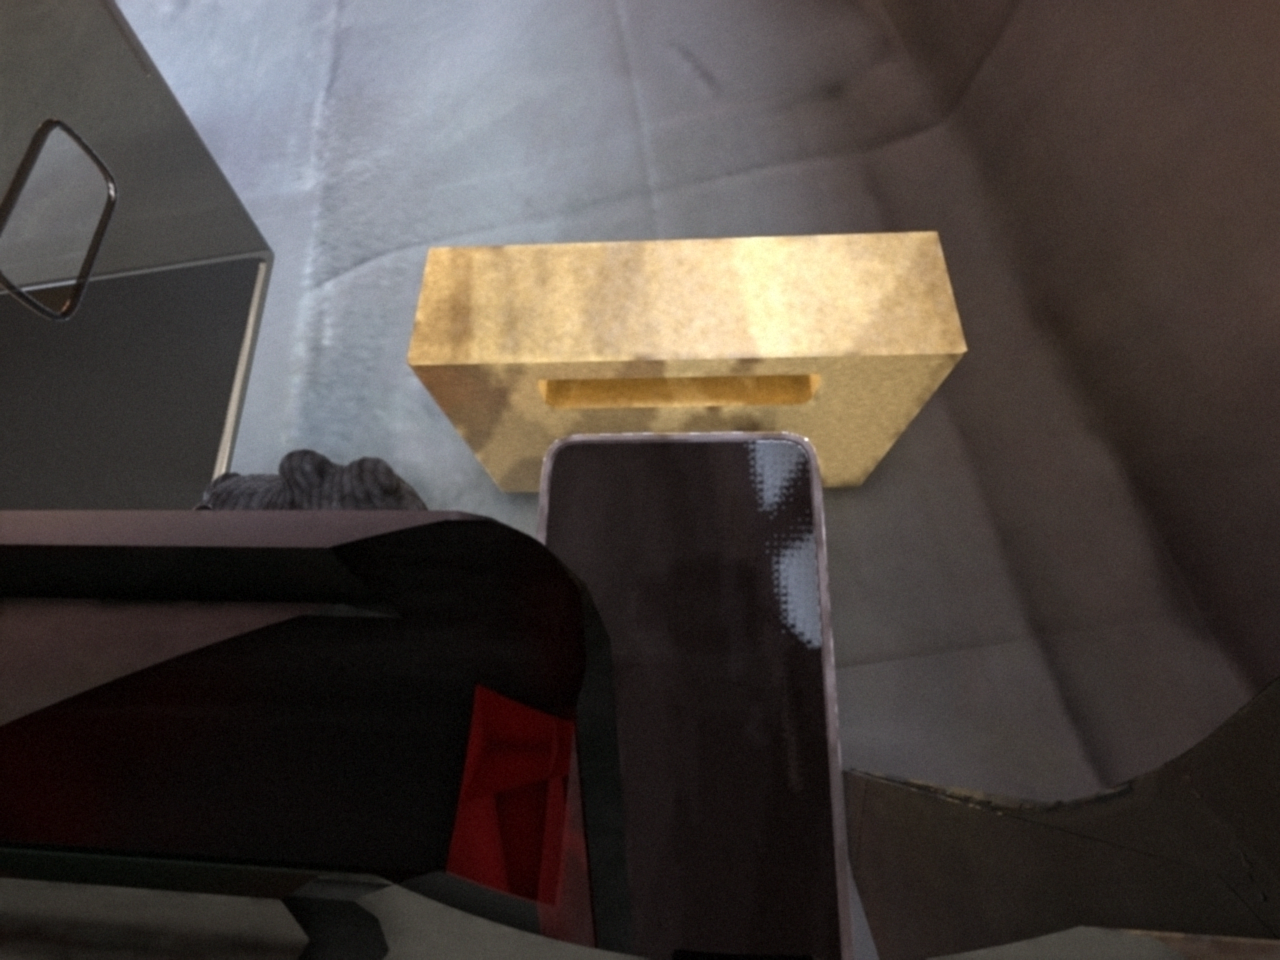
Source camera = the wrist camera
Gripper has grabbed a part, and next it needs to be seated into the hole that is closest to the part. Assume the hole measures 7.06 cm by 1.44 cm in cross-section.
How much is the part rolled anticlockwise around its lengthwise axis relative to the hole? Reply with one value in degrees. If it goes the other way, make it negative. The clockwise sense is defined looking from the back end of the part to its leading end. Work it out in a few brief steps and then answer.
Across its leading end, its midline runs from [561, 439] to [800, 437]
Matched to the hole, that would run from [559, 437] to [799, 439]
So it's rolled about 3° anticlockwise
Answer: 3
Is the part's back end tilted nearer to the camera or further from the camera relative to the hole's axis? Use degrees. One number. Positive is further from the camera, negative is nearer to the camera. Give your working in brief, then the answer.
Leading end at [678, 438]
50 mm back along its center line: [676, 644]
If it were straight, that would be at [681, 642]
The difference has a component of 2.3 px further from the camera
At about 0.58 px/mm, that's 2.3 / 0.58 = 4.0 mm
Its back end leans asin(4.0 / 50) = 5° that way, so its leading end points nearer to the camera
Answer: 5
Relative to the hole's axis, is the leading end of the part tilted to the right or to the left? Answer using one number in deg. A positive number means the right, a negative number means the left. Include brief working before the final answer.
Leading end at [678, 438]
50 mm back along its center line: [676, 644]
If it were straight, that would be at [681, 642]
The difference has a component of 5.7 px to the left
At about 4.51 px/mm, that's 5.7 / 4.51 = 1.3 mm
Its back end leans asin(1.3 / 50) = 1° that way, so its leading end points to the right
Answer: 1
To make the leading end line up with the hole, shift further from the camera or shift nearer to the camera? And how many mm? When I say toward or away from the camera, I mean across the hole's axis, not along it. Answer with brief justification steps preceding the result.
Leading end at [678, 438], hole at [677, 392]
Gap along the axis ≈ 12.3 mm
Pushed straight in, it lands at [677, 396]
Its miss has a component of 4.0 px further from the camera
Scale that way ≈ 2.02 px/mm
Offset = 4.0 / 2.02 = 2.0 mm
Answer: 2.0 mm nearer
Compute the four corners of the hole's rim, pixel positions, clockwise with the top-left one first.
[535, 379], [822, 374], [809, 404], [547, 408]
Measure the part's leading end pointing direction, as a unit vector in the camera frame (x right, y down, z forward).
[0.03, -0.95, 0.31]
